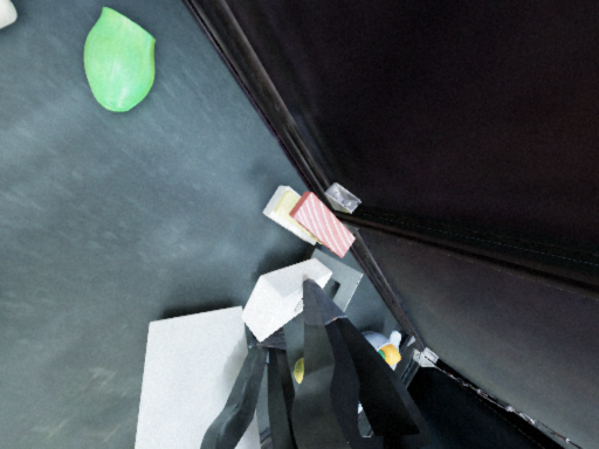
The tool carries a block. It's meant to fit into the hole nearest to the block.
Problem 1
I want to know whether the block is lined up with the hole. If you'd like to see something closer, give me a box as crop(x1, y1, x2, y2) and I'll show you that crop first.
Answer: crop(230, 200, 370, 340)
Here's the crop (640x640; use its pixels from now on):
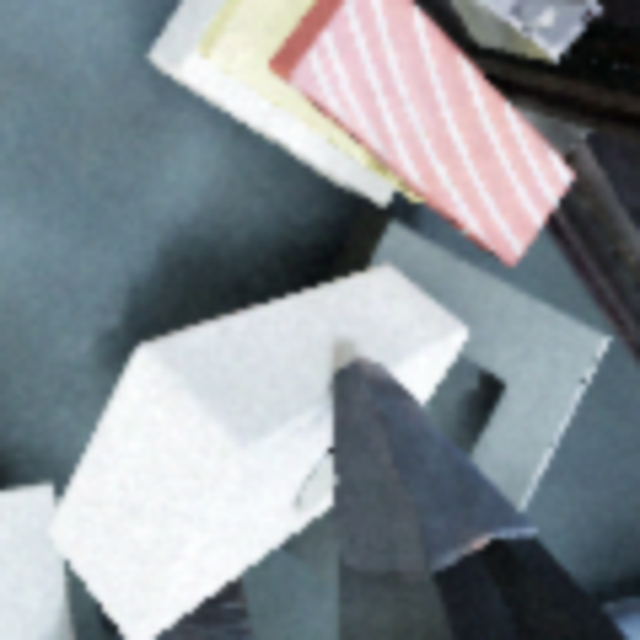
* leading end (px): (386, 363)
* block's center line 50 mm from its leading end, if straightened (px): (302, 370)
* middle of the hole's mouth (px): (415, 433)
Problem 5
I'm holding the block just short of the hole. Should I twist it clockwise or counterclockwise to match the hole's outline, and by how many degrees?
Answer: Counterclockwise, 8 degrees.
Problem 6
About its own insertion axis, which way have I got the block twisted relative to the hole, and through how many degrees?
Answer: Clockwise, through 8 degrees.
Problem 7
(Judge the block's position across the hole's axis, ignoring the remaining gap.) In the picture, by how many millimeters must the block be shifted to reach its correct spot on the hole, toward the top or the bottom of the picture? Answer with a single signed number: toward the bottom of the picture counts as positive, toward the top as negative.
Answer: +14 mm
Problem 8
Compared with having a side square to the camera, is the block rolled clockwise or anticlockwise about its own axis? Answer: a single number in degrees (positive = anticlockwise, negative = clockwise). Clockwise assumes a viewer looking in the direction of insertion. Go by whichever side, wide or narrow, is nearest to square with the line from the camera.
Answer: 26
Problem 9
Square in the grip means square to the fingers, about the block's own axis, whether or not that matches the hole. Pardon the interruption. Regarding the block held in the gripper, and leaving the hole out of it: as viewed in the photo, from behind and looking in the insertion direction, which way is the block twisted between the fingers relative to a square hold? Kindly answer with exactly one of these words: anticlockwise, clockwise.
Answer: anticlockwise
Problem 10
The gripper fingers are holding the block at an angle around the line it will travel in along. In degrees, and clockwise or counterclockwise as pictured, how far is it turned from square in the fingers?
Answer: 19 degrees, counterclockwise
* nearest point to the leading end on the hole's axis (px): (404, 438)
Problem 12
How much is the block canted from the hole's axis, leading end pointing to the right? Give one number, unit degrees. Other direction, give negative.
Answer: 15
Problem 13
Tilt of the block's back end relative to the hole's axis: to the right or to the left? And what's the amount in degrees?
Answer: left, 15°
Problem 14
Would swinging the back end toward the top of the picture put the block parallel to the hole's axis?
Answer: yes
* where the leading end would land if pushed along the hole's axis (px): (398, 363)
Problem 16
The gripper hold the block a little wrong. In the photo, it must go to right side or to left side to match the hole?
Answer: Right side
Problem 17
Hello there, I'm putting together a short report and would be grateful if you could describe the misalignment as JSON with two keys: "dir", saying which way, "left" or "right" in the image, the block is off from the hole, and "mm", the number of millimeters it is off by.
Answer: {"dir": "left", "mm": 3}
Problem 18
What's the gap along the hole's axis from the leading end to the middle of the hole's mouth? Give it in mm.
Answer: Hard to tell from nearly end-on: roughly 2 to 22 mm. A look from the side would settle it.
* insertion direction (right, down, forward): [0.33, 0.25, 0.91]
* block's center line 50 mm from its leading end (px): (231, 446)
